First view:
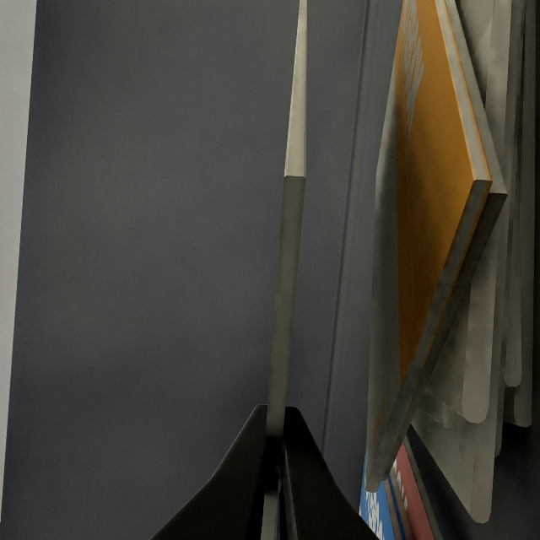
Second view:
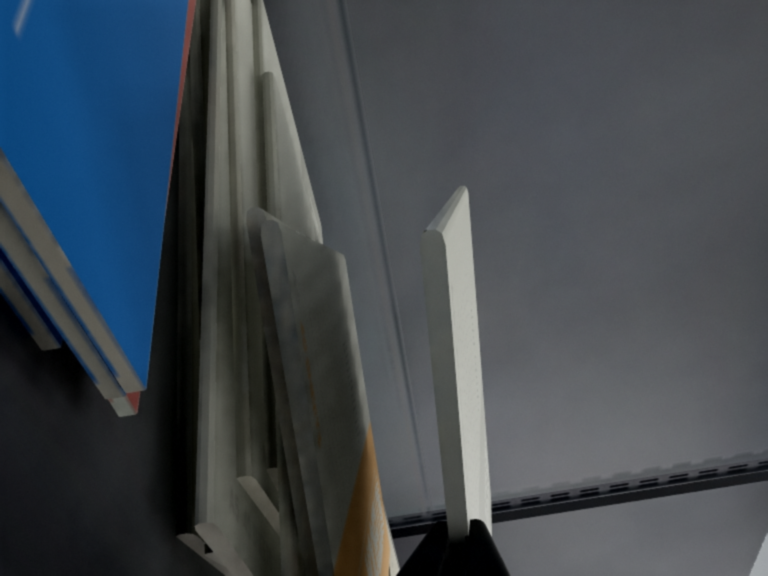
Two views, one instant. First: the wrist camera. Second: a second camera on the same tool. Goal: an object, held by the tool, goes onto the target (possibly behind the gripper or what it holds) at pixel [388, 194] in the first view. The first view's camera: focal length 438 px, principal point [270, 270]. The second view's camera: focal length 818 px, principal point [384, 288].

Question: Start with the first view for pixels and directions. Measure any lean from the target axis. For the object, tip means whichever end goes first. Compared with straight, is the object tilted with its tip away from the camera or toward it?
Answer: It's tilted with its tip away from the camera.

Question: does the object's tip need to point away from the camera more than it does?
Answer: no

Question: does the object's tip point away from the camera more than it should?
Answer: yes

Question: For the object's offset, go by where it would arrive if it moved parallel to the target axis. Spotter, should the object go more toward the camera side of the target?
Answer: No

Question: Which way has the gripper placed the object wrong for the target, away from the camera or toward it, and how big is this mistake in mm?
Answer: Toward the camera, 22 mm.

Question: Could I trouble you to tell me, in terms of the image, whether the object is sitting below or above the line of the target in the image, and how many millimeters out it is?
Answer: Below, 13 mm
